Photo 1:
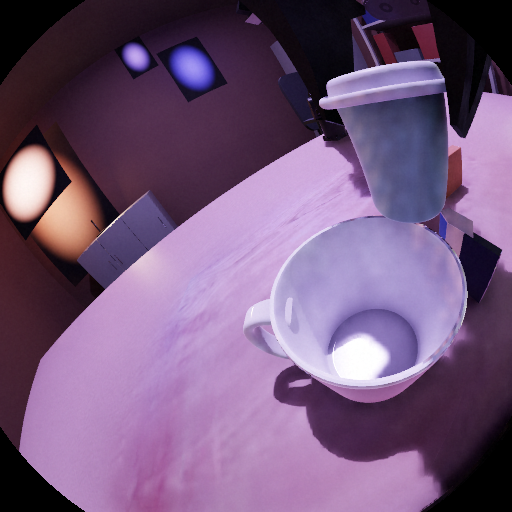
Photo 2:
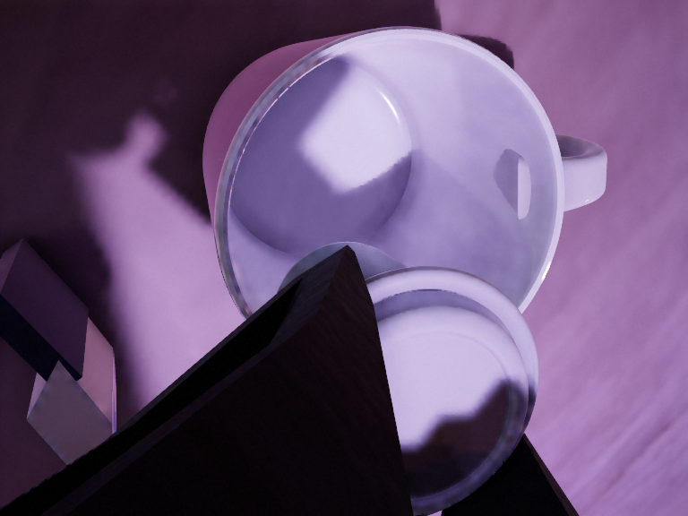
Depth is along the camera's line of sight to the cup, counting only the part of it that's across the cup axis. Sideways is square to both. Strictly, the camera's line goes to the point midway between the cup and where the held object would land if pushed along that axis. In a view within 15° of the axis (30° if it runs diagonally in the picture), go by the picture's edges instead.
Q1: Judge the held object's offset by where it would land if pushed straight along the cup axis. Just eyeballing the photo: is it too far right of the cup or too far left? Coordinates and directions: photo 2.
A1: It's too far left.
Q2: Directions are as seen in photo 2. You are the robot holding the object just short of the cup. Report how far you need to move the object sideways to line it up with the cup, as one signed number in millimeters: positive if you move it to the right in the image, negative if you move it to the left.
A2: +20.6 mm
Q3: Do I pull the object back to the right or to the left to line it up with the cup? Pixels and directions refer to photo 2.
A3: right
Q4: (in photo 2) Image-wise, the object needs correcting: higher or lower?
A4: Higher
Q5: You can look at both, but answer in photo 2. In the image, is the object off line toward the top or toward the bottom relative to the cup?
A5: Toward the bottom
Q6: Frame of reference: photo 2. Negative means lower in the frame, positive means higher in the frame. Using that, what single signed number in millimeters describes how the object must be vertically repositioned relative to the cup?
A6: +8.0 mm
